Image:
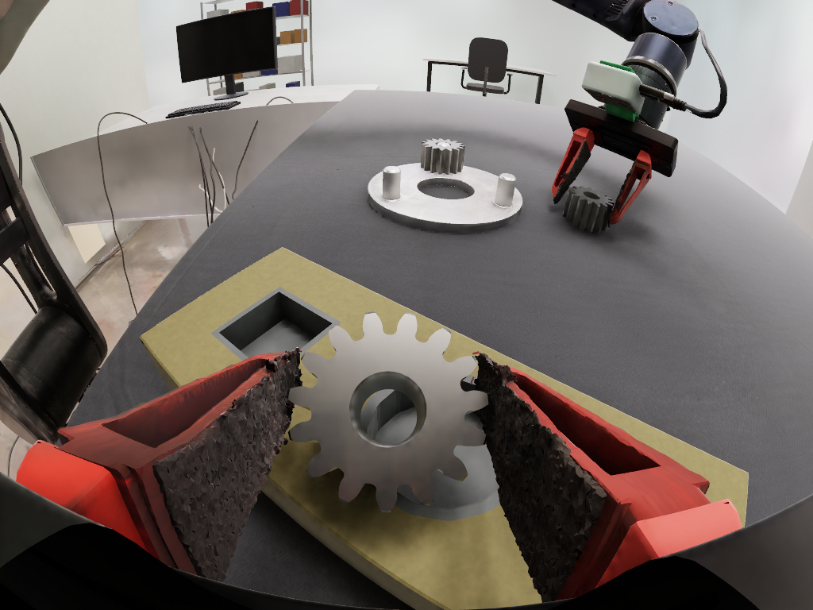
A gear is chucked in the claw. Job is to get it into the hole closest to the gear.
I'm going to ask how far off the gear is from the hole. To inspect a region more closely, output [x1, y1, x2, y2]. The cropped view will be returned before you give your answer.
[190, 150, 650, 610]
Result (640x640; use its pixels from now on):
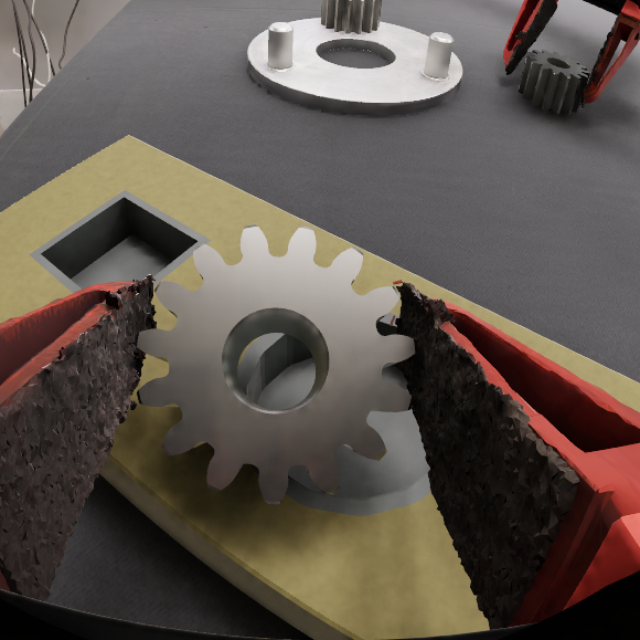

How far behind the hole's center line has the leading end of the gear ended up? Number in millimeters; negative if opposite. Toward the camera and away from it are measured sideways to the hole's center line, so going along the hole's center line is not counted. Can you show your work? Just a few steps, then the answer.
Bottom at (276, 371), hole at (353, 398)
Gap along the axis ≈ 11.2 mm
Pushed straight in, it lands at (276, 400)
Its miss has a component of 10.4 px toward the viewer
Scale that way ≈ 4.08 px/mm
Offset = 10.4 / 4.08 = 2.5 mm
Answer: -2.5

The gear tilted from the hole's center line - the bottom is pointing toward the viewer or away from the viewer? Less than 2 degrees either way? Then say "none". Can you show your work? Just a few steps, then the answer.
Bottom at (276, 371)
20 mm back along its center line: (275, 363)
If it were straight, that would be at (276, 304)
The difference has a component of 49.1 px toward the viewer
At about 5.03 px/mm, that's 49.1 / 5.03 = 9.8 mm
Its top leans asin(9.8 / 20) = 29° that way, so its bottom points away from the viewer
Answer: away

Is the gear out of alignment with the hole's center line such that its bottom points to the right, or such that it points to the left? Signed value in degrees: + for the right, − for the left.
-4

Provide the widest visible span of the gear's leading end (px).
217 px

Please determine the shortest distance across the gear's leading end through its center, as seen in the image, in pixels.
213 px

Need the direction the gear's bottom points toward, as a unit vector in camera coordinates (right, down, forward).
[-0.04, 0.35, 0.94]

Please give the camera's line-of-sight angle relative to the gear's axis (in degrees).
4 degrees
